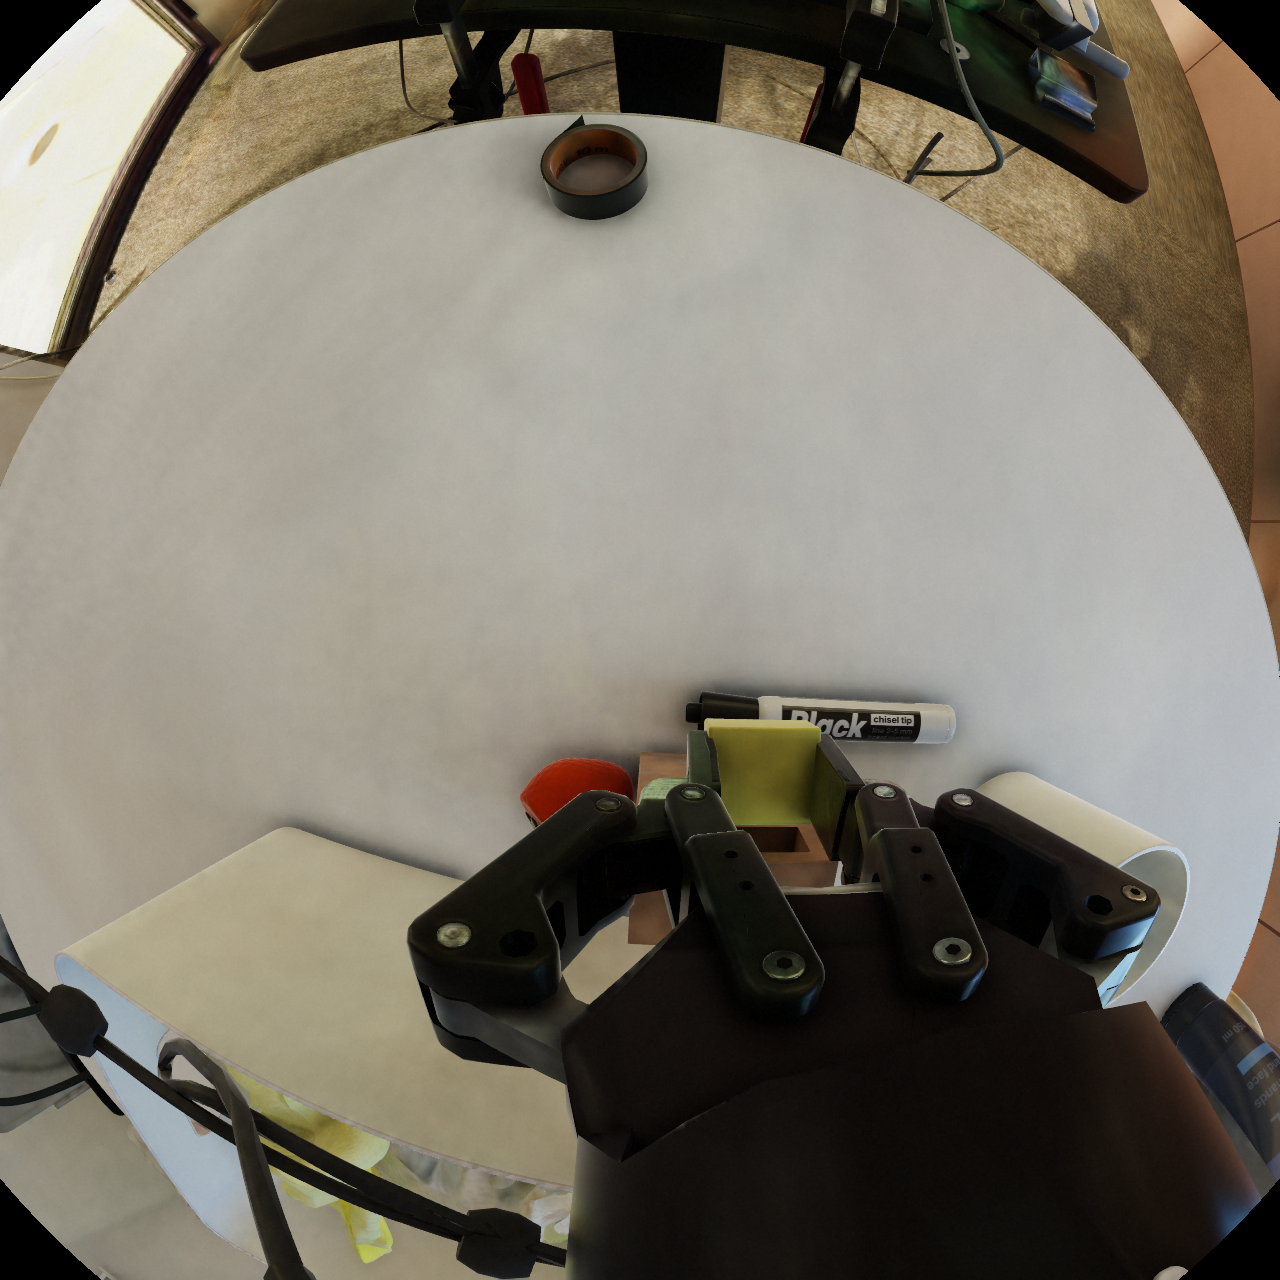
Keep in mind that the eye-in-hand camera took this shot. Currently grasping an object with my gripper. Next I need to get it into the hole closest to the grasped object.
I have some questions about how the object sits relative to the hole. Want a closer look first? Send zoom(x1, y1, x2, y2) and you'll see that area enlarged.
zoom(650, 710, 860, 920)
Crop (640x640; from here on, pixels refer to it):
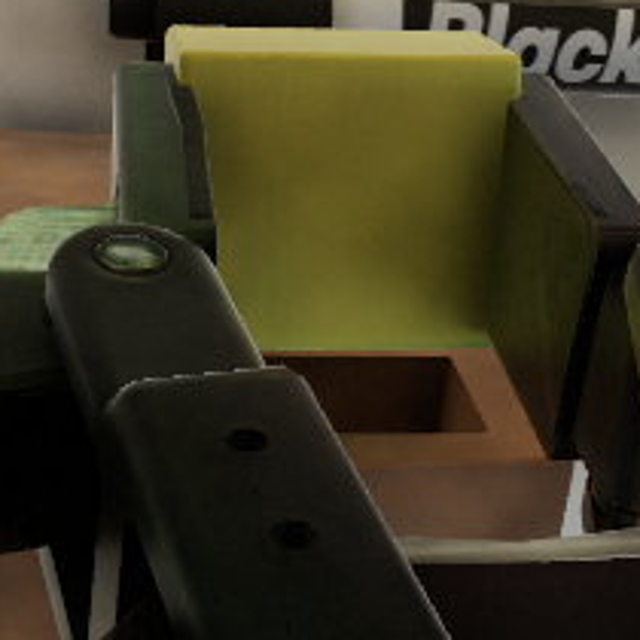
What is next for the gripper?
Tilt the object's tail end 2 degrees right and 7 degrees to the near side, pivoting on its leading end. Move the object 0.6 cm to the far side. Then slide it straight in.
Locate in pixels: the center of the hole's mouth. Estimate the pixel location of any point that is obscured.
(311, 393)
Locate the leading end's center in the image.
(320, 325)
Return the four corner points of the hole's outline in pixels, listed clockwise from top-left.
(142, 352), (450, 356), (489, 433), (154, 431)
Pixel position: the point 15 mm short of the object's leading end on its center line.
(331, 177)
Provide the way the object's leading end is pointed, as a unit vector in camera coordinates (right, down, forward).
[-0.03, 1.00, 0.02]
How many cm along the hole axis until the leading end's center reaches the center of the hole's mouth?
1.0 cm
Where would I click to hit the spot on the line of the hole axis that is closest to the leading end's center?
(322, 302)
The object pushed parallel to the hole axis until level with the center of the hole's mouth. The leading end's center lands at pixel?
(308, 418)
